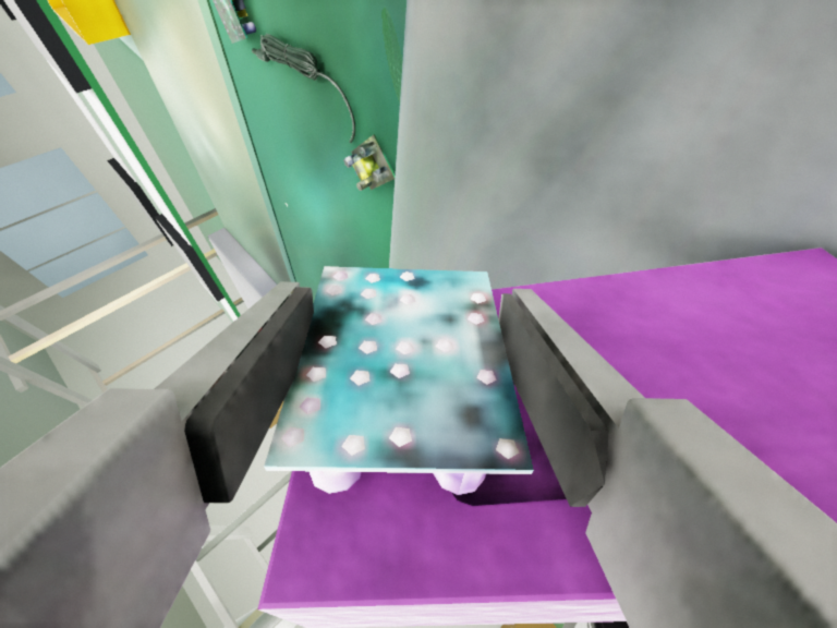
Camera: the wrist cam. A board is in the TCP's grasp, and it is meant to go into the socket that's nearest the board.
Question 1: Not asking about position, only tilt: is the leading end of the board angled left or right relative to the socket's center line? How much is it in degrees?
Left, 12.2°

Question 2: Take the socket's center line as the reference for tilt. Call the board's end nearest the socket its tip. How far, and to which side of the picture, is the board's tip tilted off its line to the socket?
12.2° to the left

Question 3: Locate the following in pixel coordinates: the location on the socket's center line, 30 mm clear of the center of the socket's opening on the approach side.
(517, 308)

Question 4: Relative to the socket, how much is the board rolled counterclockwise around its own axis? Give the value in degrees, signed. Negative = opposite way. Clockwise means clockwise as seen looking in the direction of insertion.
-0.3

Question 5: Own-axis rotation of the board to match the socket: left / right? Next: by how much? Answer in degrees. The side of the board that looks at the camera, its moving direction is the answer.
Right, 0.3°

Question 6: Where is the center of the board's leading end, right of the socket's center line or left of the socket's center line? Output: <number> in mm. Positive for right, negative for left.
-27.0

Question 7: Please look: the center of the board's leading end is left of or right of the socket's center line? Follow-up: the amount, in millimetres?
Left, 27.0 mm

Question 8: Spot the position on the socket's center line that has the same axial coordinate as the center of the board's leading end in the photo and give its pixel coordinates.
(516, 377)

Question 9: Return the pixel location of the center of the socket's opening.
(516, 396)

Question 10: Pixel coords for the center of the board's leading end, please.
(401, 392)

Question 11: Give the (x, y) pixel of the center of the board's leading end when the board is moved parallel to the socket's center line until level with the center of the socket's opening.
(407, 410)

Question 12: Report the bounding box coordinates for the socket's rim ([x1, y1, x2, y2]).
[439, 318, 634, 507]

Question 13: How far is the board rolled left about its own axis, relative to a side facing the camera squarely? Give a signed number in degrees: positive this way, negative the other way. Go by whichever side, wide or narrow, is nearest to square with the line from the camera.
1.1
